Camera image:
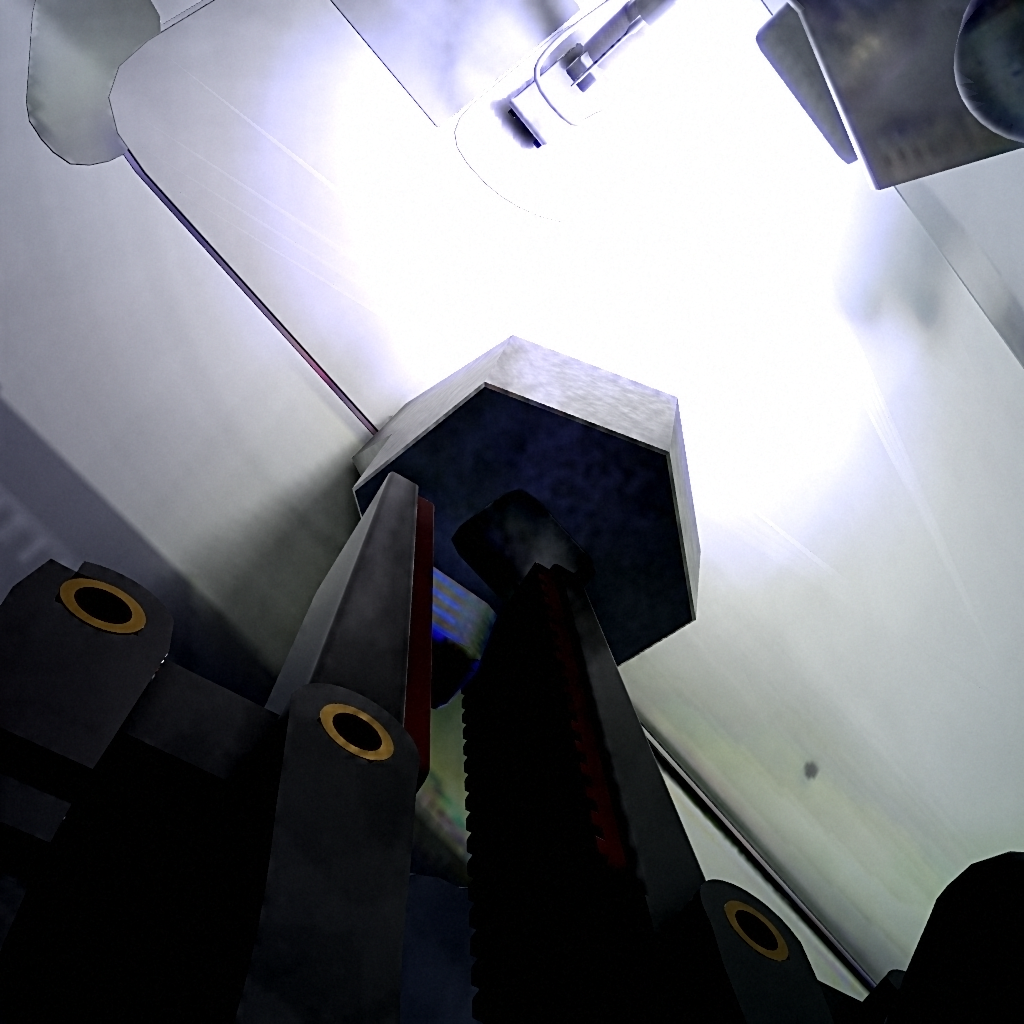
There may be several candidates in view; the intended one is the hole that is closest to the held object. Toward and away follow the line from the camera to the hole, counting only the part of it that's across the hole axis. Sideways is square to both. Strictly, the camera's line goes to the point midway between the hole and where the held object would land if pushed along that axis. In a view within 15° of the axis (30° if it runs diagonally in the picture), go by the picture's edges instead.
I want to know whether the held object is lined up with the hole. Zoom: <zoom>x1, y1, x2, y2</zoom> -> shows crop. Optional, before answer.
<zoom>260, 270, 760, 770</zoom>
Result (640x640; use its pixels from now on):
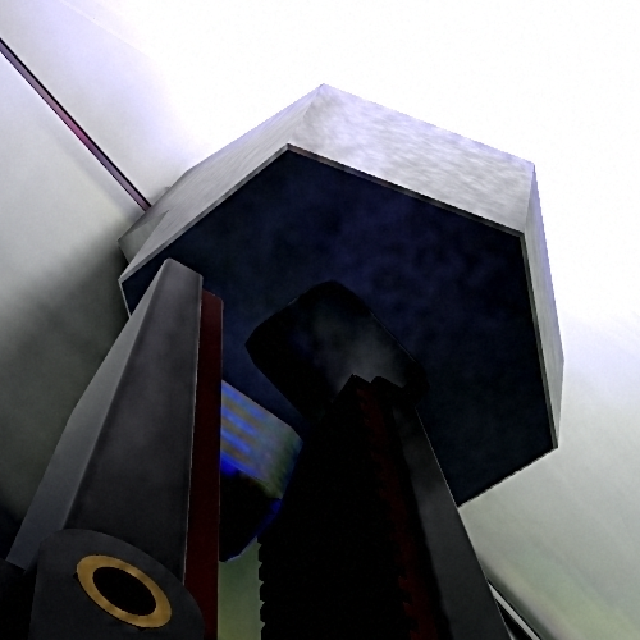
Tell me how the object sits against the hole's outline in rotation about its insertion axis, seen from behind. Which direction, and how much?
Counterclockwise, 14 degrees
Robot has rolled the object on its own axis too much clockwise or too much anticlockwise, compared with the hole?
anticlockwise
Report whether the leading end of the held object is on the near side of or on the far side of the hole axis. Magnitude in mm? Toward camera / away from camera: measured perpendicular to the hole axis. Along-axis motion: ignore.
Far side, 4 mm
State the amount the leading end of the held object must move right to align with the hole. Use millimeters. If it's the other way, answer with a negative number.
10
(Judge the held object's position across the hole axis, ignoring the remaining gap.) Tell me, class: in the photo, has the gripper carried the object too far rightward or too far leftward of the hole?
It has carried it too far leftward.
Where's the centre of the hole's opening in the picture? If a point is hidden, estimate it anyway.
[336, 365]
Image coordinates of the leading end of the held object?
[225, 432]
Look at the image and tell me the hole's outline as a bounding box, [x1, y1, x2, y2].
[234, 270, 440, 455]
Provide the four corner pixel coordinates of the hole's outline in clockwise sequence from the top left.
[234, 343], [333, 270], [440, 388], [339, 455]
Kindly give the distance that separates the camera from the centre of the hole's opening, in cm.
18.1 cm
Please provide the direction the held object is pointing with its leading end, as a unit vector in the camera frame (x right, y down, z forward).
[0.20, -0.46, 0.86]
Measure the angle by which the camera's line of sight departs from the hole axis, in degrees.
31°
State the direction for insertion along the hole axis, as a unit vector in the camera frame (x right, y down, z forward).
[0.18, -0.45, 0.87]
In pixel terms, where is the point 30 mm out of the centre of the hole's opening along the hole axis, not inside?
[289, 496]
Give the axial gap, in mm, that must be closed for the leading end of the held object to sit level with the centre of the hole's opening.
18 mm
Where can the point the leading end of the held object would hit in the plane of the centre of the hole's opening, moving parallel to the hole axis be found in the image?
[259, 359]
